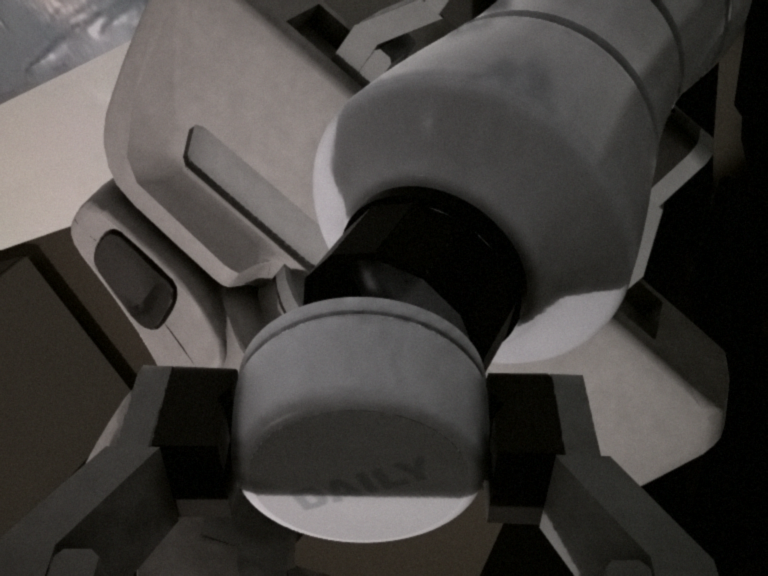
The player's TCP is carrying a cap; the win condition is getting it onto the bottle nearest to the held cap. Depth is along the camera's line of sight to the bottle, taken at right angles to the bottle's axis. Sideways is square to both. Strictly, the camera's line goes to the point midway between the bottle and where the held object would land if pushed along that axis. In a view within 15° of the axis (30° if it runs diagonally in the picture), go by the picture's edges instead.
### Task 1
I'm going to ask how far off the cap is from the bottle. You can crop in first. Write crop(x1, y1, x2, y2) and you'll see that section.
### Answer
crop(60, 126, 510, 576)
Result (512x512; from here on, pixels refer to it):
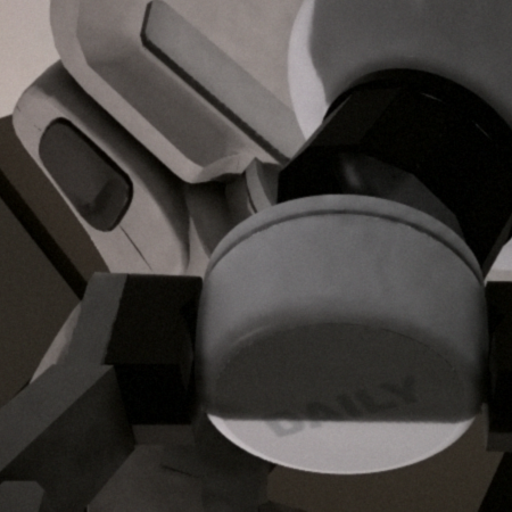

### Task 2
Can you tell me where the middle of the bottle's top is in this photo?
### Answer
[374, 238]

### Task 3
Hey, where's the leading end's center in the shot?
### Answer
[344, 293]

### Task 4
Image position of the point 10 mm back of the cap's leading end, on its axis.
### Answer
[342, 349]

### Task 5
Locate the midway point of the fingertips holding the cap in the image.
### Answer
[344, 300]

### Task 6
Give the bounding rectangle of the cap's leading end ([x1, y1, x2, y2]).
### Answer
[204, 192, 484, 377]

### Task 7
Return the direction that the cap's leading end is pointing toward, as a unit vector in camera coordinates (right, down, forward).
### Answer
[0.01, -0.68, 0.74]

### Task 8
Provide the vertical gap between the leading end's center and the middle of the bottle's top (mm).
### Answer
10.0 mm

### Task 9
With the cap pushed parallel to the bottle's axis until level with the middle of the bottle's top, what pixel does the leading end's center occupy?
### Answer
[375, 249]

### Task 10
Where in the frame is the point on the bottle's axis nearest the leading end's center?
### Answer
[343, 282]

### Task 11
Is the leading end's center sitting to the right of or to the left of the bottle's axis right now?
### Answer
Right

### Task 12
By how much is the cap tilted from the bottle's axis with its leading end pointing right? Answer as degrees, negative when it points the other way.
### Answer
-24

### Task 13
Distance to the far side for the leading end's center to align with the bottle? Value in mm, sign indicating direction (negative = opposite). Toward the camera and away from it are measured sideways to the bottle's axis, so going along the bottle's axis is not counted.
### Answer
-2.2

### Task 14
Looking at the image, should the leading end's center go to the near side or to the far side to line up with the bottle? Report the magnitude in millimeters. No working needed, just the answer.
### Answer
Near side, 2.2 mm
